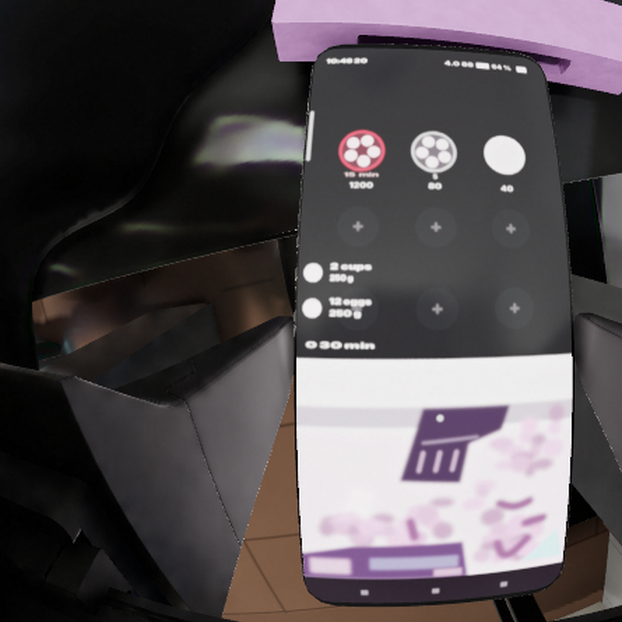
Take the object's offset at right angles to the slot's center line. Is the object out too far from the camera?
No

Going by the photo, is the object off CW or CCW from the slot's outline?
It's off 4° CCW.

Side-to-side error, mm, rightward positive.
-12.0 mm

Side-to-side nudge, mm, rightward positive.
12.0 mm

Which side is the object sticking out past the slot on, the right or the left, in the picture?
left
